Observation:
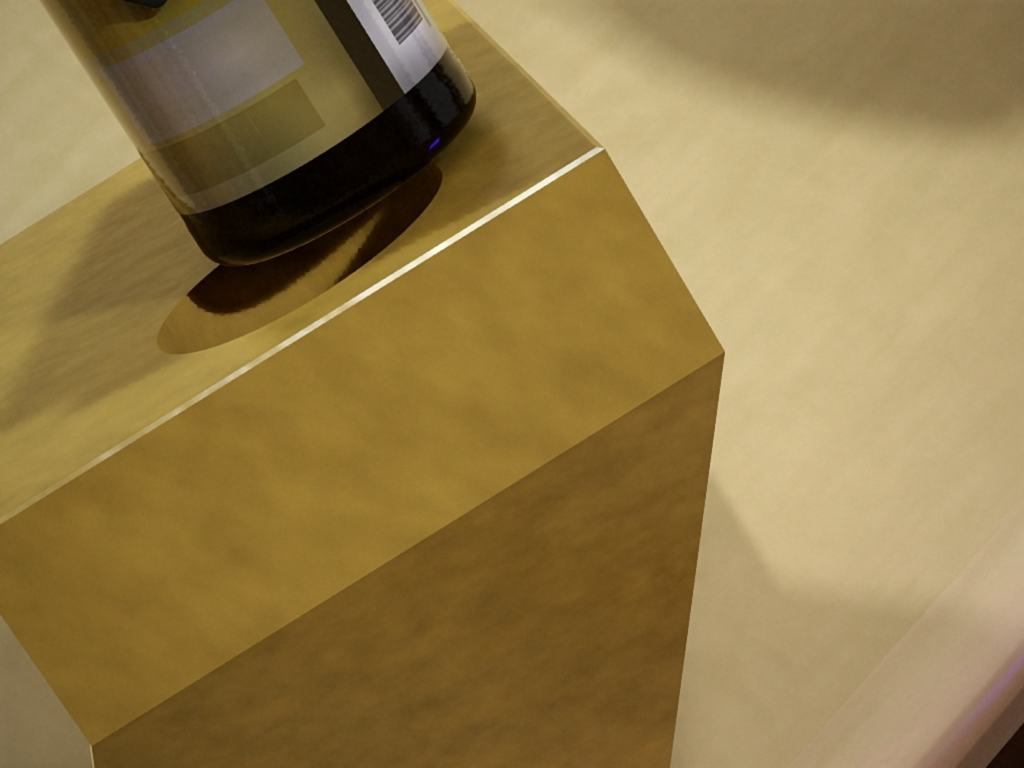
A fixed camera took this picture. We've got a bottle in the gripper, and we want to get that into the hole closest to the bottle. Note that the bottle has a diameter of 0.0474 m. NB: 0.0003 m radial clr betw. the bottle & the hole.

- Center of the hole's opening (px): x=298, y=257
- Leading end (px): x=350, y=186
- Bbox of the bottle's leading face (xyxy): [220, 101, 481, 273]
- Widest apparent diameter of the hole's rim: 333 px
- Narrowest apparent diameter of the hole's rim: 83 px
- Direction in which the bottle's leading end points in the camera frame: [0.51, 0.81, 0.28]

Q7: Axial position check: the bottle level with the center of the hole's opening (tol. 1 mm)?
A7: Yes
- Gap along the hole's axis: 0.9 mm
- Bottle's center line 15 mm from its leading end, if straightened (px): x=297, y=101
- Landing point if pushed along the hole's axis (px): x=353, y=191

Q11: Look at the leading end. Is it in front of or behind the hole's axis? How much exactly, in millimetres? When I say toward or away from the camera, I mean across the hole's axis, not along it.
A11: 16.1 mm behind

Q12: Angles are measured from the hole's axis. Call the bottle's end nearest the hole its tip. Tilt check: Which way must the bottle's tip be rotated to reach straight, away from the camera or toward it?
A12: The tip must be rotated 2° away from the camera.
